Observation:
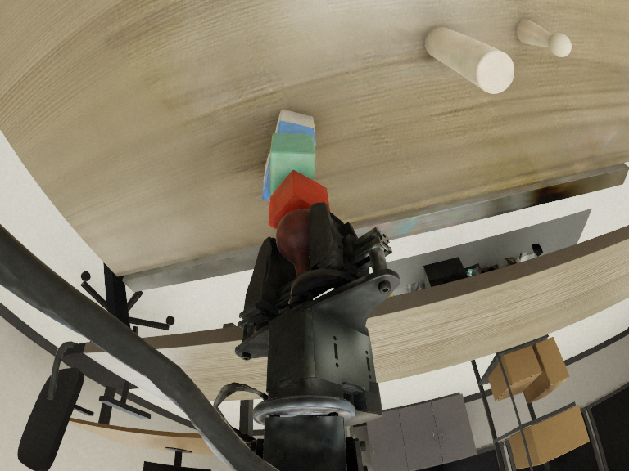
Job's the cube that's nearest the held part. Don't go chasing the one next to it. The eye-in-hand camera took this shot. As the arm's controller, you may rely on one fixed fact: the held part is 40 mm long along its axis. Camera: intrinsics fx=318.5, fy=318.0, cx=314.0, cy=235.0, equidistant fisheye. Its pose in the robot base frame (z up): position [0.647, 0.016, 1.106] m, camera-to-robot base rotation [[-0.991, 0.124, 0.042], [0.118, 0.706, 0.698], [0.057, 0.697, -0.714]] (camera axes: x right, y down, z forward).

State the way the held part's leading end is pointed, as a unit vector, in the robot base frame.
[-0.01, -0.01, -1.00]

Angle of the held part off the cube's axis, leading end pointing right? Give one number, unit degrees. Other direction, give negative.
0

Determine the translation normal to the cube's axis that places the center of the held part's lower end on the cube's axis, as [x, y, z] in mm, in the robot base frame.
[2.5, 0.0, 0.0]

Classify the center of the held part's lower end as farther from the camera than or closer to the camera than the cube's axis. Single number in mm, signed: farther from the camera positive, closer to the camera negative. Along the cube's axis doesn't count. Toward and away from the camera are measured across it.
0

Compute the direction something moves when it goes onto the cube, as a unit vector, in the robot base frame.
[0.00, 0.00, -1.00]

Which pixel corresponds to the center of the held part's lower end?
(303, 226)

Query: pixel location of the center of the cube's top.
(298, 220)

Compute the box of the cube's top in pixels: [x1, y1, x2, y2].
[266, 195, 331, 243]

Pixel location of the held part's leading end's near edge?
(302, 207)

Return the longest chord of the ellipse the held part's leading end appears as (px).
48 px

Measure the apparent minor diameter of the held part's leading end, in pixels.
35 px

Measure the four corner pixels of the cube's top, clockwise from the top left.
(292, 195), (331, 215), (304, 243), (266, 226)

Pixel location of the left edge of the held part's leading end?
(279, 227)

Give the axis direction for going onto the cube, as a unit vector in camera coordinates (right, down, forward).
[-0.06, -0.70, 0.71]

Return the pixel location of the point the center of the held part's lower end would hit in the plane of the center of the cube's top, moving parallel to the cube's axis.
(302, 220)

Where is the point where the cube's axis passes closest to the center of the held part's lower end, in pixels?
(298, 226)
